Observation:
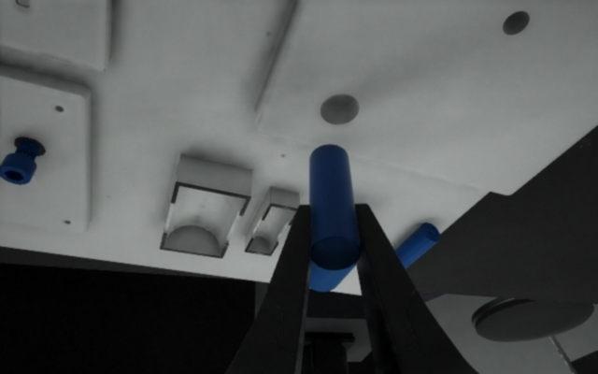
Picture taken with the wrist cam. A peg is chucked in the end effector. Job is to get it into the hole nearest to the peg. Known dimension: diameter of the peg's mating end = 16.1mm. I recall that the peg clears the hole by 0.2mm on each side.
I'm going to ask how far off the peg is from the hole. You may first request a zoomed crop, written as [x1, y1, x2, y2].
[150, 30, 460, 340]
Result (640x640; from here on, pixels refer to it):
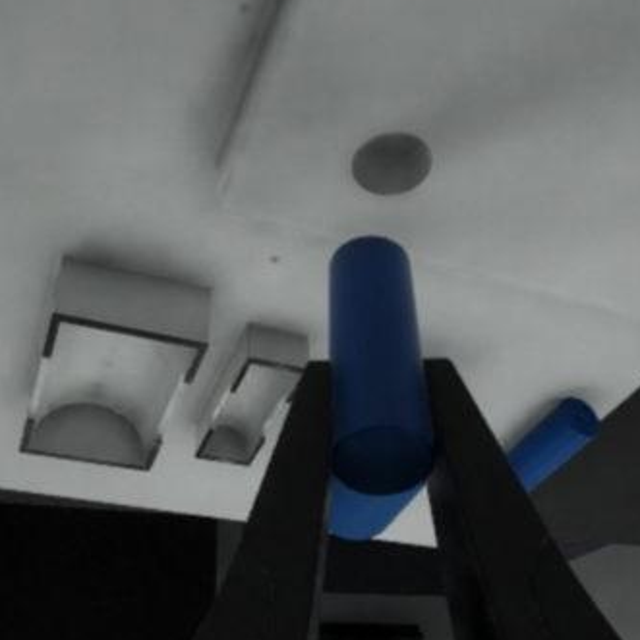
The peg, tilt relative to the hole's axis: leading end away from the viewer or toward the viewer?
away
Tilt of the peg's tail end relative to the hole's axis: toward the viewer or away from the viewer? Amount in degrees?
toward, 11 degrees
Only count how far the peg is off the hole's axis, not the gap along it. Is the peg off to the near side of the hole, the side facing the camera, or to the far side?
far
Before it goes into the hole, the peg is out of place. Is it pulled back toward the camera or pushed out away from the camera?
Pushed out
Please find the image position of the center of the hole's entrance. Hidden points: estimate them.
(391, 165)
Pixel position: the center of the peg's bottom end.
(369, 268)
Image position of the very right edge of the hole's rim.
(432, 159)
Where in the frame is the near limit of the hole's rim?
(387, 133)
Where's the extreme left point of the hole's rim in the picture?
(351, 171)
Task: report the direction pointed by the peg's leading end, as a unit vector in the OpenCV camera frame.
[0.01, -0.64, 0.77]
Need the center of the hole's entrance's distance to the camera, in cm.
18.1 cm
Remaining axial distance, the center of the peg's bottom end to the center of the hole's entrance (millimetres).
24.9 mm
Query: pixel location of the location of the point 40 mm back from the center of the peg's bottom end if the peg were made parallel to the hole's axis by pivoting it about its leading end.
(390, 443)
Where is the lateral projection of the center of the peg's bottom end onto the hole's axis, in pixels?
(405, 249)
